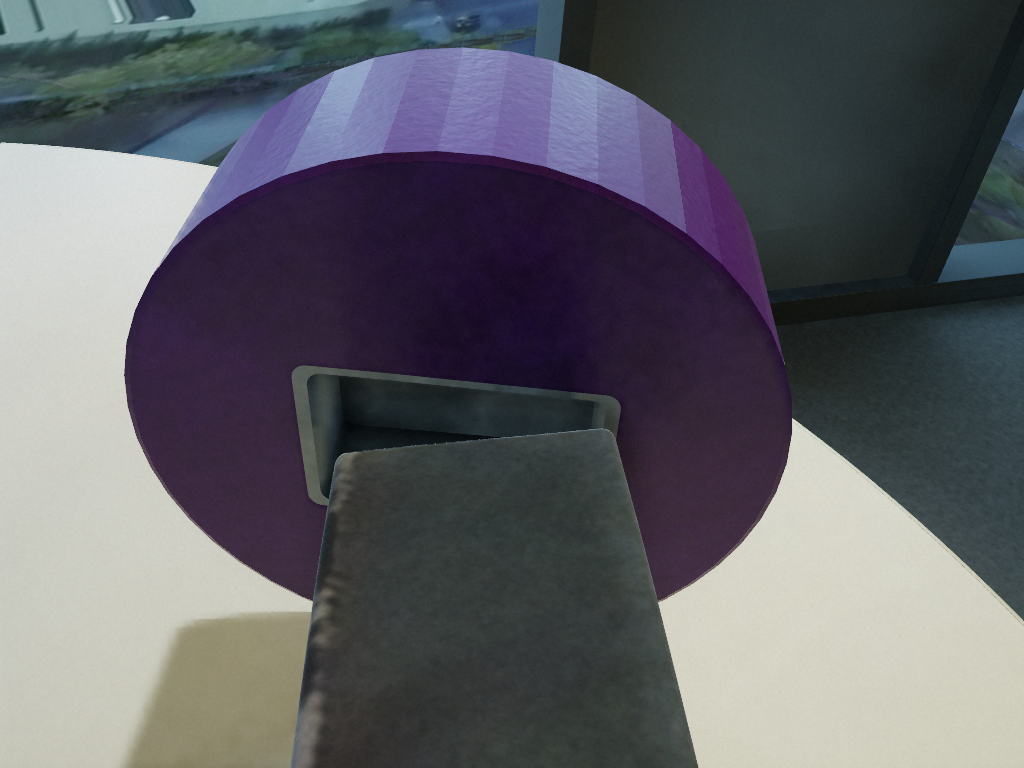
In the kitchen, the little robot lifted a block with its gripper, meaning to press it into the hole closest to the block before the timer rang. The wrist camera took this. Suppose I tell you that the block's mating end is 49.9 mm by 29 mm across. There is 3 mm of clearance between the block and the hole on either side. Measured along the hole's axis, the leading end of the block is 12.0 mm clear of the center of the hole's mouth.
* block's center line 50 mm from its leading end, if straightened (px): [452, 752]
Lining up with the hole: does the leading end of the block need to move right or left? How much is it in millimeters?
left, 6.0 mm
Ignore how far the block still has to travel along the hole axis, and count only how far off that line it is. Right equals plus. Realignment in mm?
-6.0 mm
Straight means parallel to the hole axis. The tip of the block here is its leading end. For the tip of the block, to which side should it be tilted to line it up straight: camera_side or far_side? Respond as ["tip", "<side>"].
["tip", "camera_side"]
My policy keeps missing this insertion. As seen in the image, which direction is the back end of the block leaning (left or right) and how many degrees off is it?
Right, 6 degrees
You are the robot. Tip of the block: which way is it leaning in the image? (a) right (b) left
b
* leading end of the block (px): [482, 492]
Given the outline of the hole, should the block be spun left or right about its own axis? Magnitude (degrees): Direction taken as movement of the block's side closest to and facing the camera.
right, 9°
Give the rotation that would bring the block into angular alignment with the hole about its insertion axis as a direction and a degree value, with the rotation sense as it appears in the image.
clockwise 9 deg
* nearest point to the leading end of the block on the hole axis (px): [448, 498]
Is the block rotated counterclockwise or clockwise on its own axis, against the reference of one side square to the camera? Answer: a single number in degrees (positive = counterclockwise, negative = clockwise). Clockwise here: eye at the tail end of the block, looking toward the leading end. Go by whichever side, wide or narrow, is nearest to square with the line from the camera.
+5
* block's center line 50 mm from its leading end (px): [493, 731]
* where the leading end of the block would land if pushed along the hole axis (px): [487, 446]
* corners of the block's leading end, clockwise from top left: [335, 449], [610, 417], [616, 532], [365, 561]
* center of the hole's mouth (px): [455, 452]
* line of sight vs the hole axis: 46°
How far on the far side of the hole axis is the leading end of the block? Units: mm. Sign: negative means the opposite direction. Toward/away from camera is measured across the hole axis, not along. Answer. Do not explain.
-2.8
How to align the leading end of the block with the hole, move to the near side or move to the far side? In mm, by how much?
far side, 2.8 mm
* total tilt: 9°
